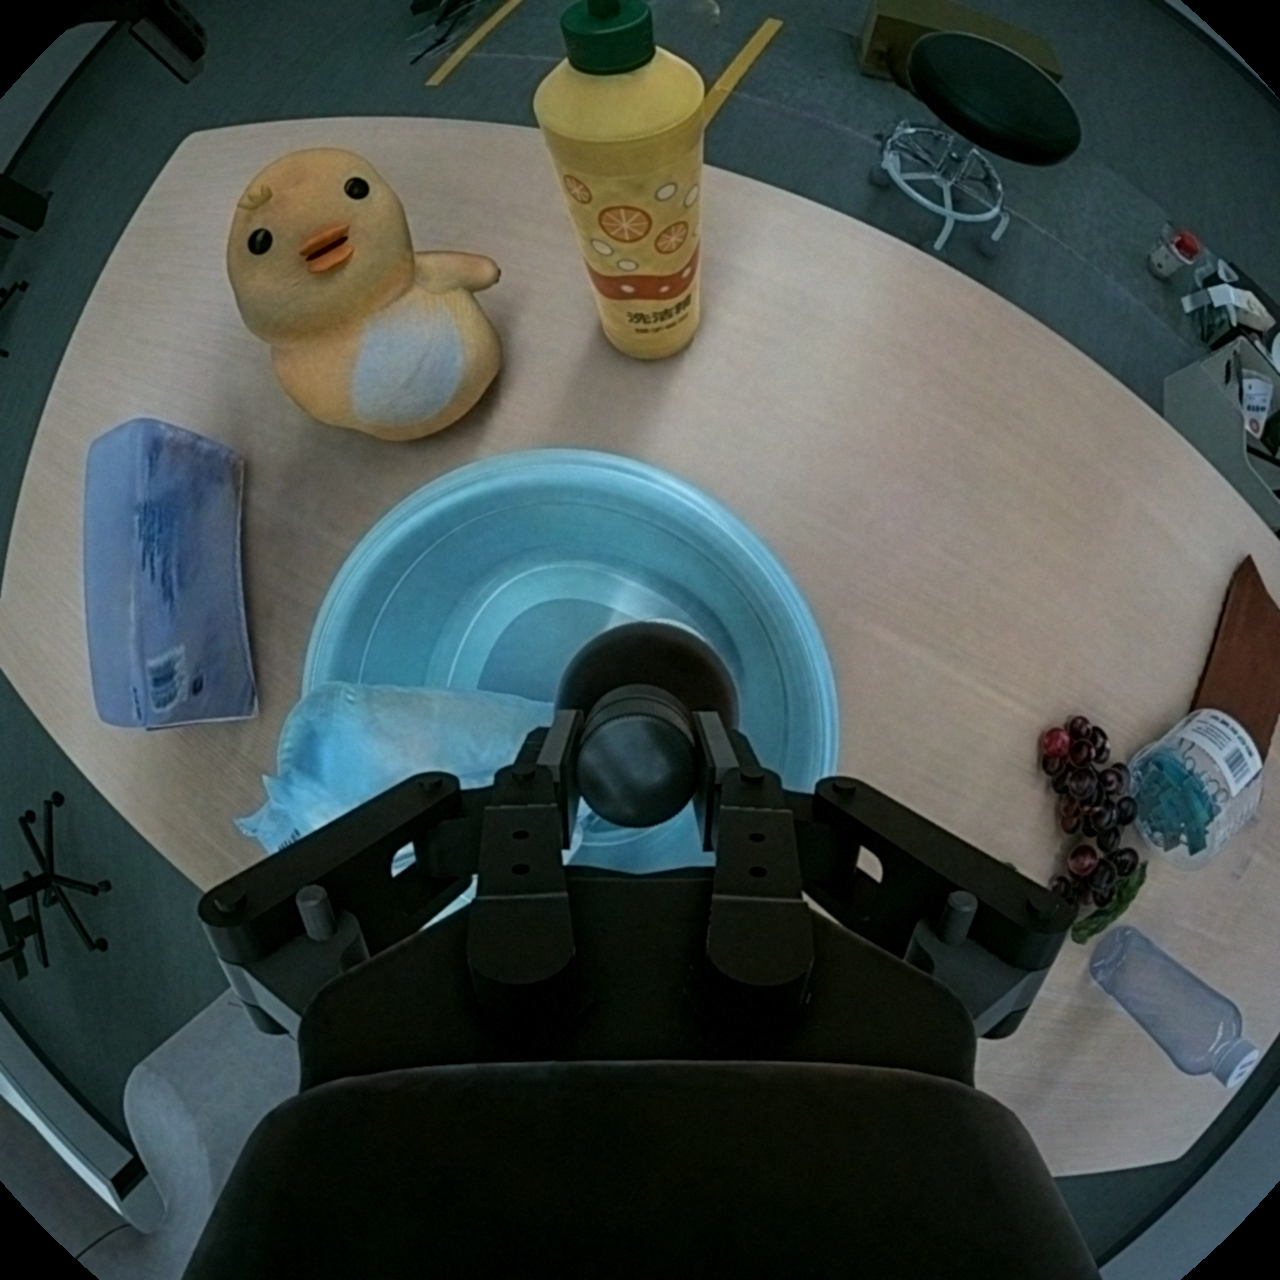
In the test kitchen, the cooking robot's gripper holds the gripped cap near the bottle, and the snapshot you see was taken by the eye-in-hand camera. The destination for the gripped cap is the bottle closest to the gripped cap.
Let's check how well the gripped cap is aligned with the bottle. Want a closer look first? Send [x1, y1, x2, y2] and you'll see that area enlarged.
[540, 630, 760, 850]
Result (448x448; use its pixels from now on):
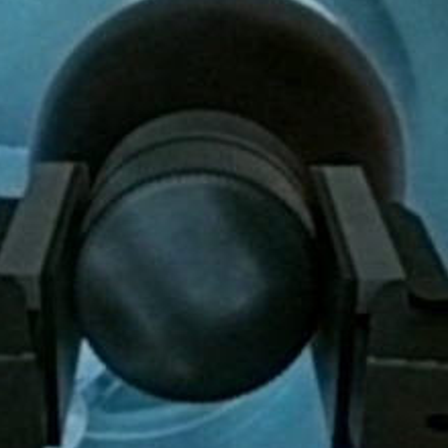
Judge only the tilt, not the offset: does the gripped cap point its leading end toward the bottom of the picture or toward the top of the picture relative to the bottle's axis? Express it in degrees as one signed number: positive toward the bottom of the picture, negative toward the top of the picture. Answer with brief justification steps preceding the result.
Leading end at [197, 245]
10 mm back along its center line: [197, 272]
If it were straight, that would be at [191, 265]
The difference has a component of 6.4 px toward the bottom of the picture
At about 7.87 px/mm, that's 6.4 / 7.87 = 0.8 mm
Its rear end leans asin(0.8 / 10) = 5° that way, so its leading end points toward the top of the picture
Answer: -5
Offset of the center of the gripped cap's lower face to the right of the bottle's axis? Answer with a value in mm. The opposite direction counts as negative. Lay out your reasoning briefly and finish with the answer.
Leading end at [197, 245], bottle at [200, 225]
Gap along the axis ≈ 11.1 mm
Pushed straight on, it lands at [204, 226]
Its miss has a component of 3.4 px to the right
Scale that way ≈ 7.17 px/mm
Offset = 3.4 / 7.17 = 0.5 mm
Answer: 0.5
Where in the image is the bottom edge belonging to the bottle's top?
[201, 335]
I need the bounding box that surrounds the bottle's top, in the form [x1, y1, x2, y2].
[87, 112, 315, 333]
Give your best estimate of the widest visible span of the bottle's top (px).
231
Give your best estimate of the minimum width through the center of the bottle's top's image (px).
221
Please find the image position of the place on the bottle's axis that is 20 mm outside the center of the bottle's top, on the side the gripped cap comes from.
[188, 262]
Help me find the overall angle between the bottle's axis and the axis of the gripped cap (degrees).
7
